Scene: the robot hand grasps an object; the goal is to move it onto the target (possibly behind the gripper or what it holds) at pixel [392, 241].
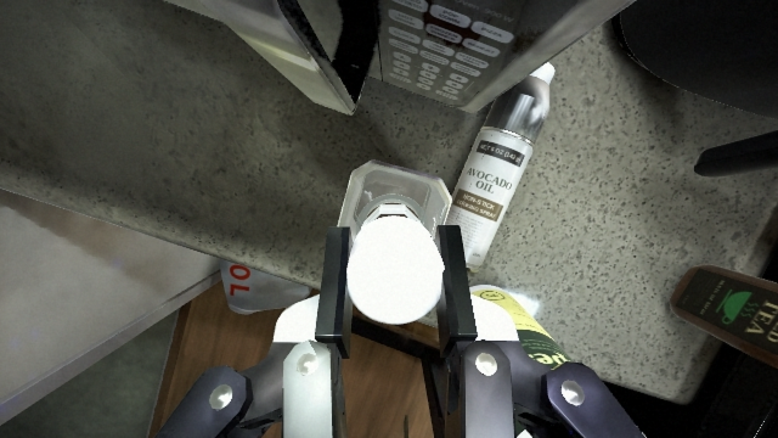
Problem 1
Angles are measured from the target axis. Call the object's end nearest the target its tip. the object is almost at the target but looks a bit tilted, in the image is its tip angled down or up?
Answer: its tip is angled up.
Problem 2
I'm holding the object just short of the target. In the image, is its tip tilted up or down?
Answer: Up
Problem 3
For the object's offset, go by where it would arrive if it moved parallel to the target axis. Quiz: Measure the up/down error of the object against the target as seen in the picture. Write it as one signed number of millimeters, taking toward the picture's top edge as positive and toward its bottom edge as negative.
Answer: -4.0 mm
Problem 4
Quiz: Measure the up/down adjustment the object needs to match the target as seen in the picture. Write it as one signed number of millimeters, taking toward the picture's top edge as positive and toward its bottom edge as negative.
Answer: +4.0 mm
